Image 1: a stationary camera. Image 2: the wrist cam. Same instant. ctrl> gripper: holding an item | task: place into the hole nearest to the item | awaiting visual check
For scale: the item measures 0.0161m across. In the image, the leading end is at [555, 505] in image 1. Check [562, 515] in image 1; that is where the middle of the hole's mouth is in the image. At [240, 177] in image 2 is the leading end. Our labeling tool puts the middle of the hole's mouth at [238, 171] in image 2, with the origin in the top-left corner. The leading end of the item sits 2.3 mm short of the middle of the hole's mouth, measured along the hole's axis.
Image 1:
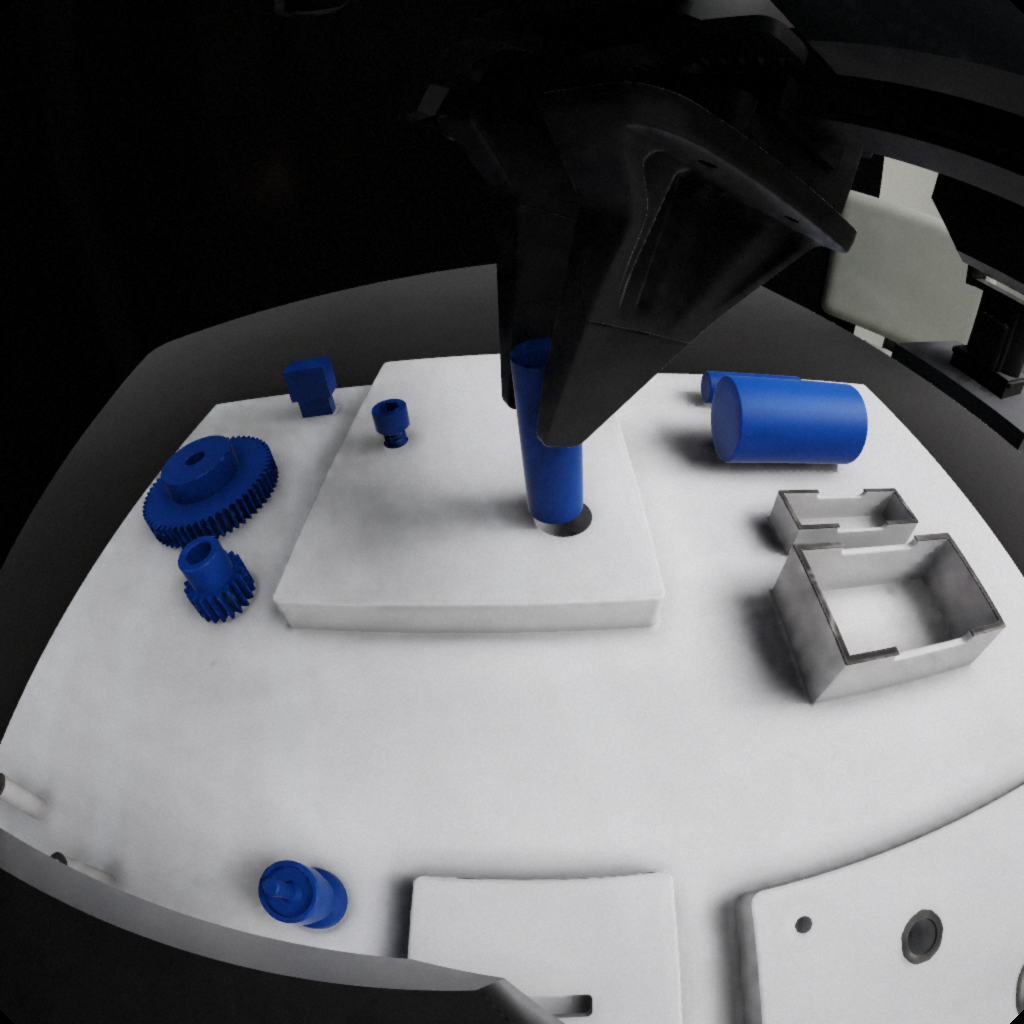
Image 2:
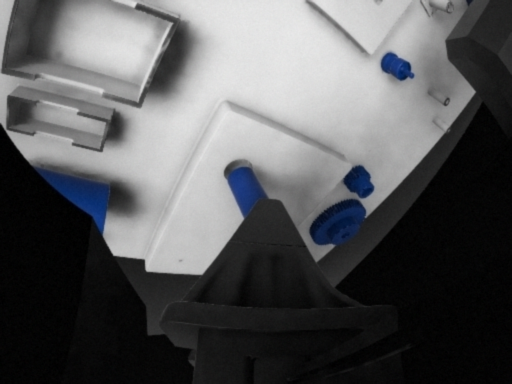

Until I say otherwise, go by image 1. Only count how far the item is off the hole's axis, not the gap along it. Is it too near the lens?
No
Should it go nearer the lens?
Yes
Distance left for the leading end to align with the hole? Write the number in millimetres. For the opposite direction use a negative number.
-2
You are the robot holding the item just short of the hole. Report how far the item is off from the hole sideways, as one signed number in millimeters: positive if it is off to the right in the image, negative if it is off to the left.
-2 mm
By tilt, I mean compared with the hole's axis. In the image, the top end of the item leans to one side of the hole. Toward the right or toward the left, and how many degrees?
Toward the left, 3°
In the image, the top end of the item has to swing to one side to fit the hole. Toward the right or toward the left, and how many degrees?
Toward the right, 3°
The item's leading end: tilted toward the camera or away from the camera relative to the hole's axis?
away
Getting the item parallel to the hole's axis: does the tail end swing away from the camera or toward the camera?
away
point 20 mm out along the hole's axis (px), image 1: [563, 459]
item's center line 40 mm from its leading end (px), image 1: [546, 384]
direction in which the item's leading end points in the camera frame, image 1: [0.11, 0.71, 0.69]
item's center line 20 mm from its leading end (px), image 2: [253, 202]
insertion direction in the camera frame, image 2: [-0.31, -0.70, 0.65]
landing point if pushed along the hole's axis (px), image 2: [239, 174]
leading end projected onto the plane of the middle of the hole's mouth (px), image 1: [555, 511]
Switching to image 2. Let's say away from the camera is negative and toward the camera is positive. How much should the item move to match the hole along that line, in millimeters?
+3 mm
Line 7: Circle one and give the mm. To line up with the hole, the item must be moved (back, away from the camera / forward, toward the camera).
Forward, toward the camera, 3 mm
